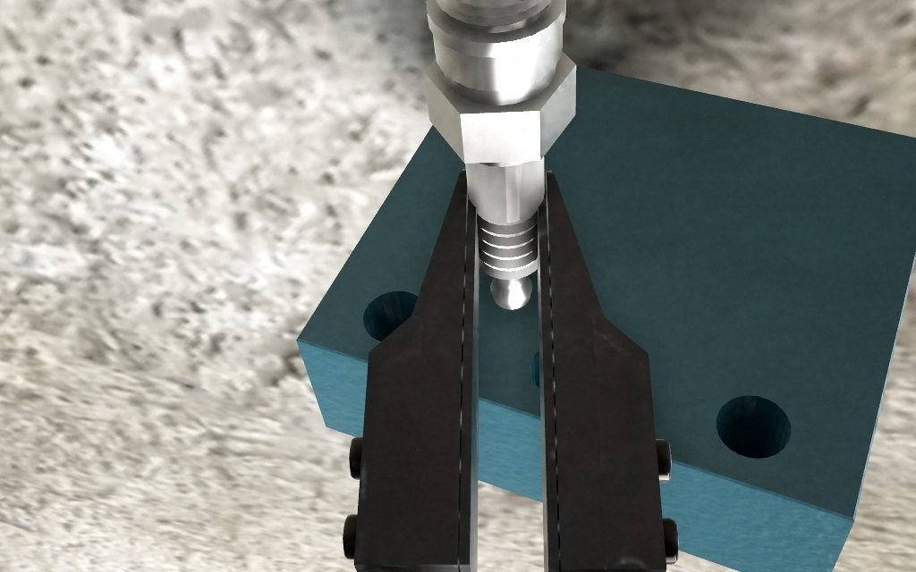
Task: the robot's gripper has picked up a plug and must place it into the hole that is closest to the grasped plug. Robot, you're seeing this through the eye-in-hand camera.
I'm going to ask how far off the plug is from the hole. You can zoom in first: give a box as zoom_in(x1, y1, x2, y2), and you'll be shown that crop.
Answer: zoom_in(320, 110, 680, 470)
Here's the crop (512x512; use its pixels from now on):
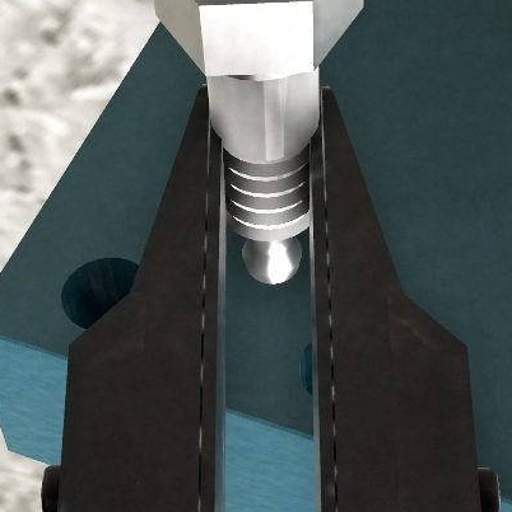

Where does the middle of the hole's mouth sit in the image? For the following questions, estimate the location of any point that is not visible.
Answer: x=347, y=367

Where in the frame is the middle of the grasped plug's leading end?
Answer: x=272, y=263

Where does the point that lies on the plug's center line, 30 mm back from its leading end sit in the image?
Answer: x=261, y=60

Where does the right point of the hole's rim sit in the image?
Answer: x=397, y=365

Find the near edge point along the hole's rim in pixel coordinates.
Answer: x=350, y=409

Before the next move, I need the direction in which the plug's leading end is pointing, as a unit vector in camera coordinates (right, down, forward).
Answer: [0.07, 0.63, 0.77]

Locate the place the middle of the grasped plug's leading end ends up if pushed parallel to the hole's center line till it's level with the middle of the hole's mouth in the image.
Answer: x=278, y=341

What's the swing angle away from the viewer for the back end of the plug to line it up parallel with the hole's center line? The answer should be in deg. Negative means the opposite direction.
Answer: -1

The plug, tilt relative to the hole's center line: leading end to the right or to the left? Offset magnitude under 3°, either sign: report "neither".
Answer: neither

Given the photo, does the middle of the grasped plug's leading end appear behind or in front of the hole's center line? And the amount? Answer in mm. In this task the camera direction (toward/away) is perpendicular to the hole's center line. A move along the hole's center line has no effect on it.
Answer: behind, 4.0 mm

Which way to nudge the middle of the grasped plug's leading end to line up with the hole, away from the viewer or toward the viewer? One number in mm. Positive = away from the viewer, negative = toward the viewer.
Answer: -4.0
